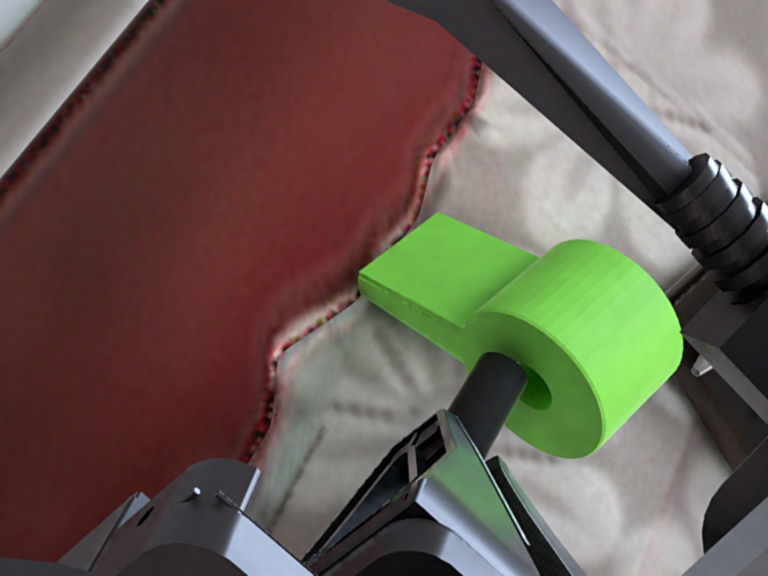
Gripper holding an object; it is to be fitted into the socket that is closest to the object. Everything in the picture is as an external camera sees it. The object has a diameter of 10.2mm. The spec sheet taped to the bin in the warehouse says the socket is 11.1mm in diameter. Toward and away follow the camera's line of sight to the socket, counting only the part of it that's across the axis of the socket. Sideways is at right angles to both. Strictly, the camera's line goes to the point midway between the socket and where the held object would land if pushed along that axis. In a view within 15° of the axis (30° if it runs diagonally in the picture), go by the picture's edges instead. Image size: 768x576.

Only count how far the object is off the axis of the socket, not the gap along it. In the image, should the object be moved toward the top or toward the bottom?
Bottom
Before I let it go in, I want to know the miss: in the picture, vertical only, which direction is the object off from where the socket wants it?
Up
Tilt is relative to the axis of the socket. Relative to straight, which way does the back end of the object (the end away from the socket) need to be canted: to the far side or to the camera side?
Far side
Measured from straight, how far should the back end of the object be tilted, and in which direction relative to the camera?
3.3°, away from the camera
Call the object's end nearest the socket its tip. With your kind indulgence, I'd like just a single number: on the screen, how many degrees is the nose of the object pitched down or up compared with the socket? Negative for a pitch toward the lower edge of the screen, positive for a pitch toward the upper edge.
+14.8°
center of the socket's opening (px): x=528, y=386
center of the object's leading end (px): x=502, y=370
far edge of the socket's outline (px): x=517, y=396
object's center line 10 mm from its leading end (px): x=479, y=410
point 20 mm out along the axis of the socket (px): x=459, y=450
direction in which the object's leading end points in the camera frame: [0.47, -0.68, 0.56]
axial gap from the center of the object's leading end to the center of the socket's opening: 3 mm
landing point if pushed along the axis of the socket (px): x=512, y=362
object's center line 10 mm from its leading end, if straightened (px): x=468, y=401
